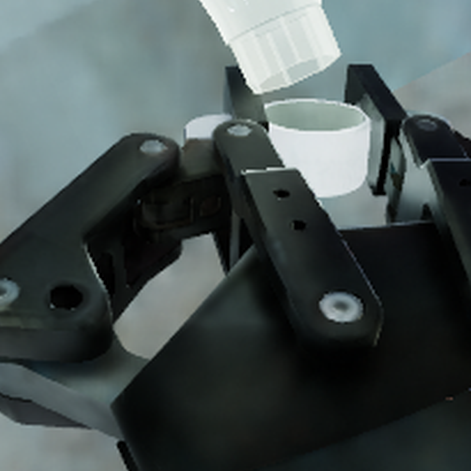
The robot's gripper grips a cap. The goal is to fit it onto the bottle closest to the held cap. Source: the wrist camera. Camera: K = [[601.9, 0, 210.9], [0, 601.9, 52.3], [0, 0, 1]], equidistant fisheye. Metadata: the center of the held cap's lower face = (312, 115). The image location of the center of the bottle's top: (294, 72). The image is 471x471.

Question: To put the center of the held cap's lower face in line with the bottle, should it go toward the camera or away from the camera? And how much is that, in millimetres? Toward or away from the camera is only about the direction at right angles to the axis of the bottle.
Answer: Unclear from this view: probably between 10.0 mm toward and 3.0 mm away. A closer look or another angle would help.

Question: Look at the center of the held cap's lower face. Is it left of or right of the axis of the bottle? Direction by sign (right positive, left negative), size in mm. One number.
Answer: 0.0

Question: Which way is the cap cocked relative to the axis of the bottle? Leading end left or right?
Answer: right

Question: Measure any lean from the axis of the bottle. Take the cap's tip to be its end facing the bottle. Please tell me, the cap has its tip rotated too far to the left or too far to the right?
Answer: Too far to the right.

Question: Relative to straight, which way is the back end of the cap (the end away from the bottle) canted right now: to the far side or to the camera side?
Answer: Far side

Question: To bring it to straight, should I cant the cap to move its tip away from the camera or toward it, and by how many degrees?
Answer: Tip away from the camera, 3°

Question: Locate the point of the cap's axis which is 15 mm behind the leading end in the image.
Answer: (309, 169)

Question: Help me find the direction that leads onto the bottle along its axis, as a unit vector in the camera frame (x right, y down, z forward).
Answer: [-0.40, -0.91, -0.10]

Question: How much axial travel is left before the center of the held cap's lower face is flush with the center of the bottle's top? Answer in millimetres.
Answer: 12.0 mm

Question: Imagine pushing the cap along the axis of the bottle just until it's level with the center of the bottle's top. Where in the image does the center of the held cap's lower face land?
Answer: (294, 72)

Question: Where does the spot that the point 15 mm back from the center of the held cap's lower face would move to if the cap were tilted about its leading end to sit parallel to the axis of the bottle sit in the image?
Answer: (333, 165)
